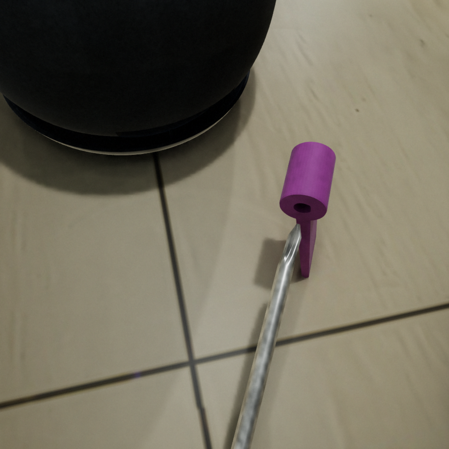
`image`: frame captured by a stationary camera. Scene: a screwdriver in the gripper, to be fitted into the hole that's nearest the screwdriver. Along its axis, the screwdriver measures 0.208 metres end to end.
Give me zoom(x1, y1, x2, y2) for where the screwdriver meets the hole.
zoom(250, 190, 360, 300)
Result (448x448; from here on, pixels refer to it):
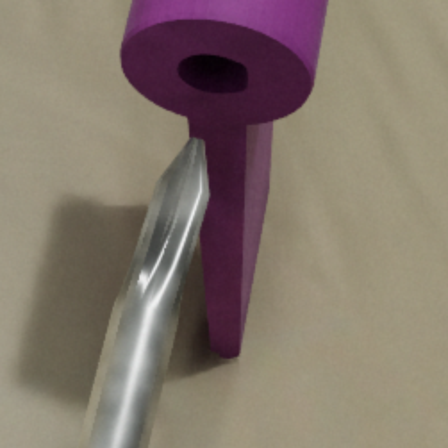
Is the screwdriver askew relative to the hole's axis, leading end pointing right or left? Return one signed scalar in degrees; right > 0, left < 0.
2
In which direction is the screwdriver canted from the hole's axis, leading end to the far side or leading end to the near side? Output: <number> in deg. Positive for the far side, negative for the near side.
-12
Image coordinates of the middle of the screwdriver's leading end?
(196, 139)
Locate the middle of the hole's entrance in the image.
(214, 74)
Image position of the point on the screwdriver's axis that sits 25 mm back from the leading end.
(126, 417)
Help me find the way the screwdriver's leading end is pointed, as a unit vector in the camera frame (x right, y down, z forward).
[0.28, -0.92, 0.26]
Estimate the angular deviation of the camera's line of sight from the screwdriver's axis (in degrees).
72°
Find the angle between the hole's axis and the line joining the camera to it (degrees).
58°
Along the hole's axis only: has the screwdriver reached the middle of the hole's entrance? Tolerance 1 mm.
No
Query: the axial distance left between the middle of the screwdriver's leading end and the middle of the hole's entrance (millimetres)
7.0 mm
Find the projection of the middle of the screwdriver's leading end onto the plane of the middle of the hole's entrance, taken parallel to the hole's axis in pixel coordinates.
(210, 73)
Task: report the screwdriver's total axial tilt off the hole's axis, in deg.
12°
